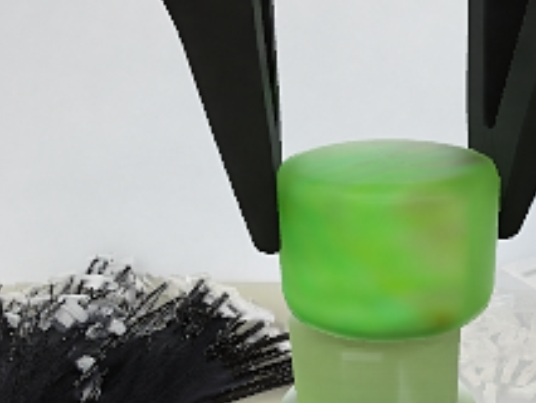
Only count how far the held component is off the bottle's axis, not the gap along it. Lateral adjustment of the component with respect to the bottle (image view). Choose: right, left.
Left
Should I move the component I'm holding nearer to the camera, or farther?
I should move it nearer.
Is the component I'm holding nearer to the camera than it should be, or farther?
It's farther than it should be.
